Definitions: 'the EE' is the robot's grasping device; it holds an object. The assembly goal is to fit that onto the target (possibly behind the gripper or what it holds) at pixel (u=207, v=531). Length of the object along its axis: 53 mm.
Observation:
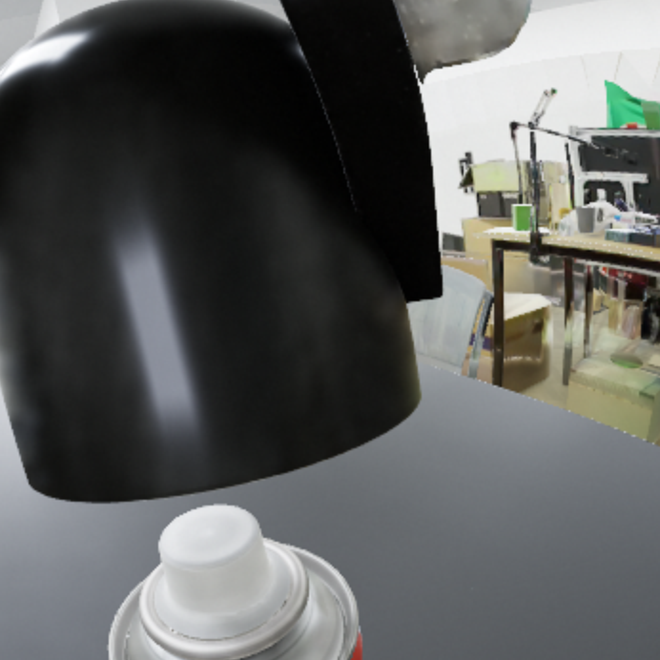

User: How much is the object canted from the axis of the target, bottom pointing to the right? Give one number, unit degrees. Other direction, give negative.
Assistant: 0
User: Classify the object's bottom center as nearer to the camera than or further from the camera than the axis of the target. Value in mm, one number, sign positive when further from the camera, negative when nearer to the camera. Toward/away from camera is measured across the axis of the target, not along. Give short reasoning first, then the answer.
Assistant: Bottom at (220, 420), target at (207, 531)
Gap along the axis ≈ 23.1 mm
Pushed straight on, it lands at (247, 554)
Its miss has a component of 31.3 px nearer to the camera
Scale that way ≈ 3.71 px/mm
Offset = 31.3 / 3.71 = 8.4 mm
Final answer: -8.4
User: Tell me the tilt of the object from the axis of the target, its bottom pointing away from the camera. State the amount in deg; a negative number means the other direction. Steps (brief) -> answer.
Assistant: If it were straight, the object would be seen about 67° from end-on
It's seen about 78° from end-on
Its tail end leans 78 - 67 = 11° further from the camera, so its bottom points nearer to the camera
Final answer: -11
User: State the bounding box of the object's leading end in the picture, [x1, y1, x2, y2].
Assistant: [28, 374, 421, 503]
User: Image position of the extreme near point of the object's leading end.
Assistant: (248, 484)
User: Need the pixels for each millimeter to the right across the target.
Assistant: 5.9
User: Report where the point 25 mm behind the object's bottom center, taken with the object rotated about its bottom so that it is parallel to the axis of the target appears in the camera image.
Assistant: (179, 230)
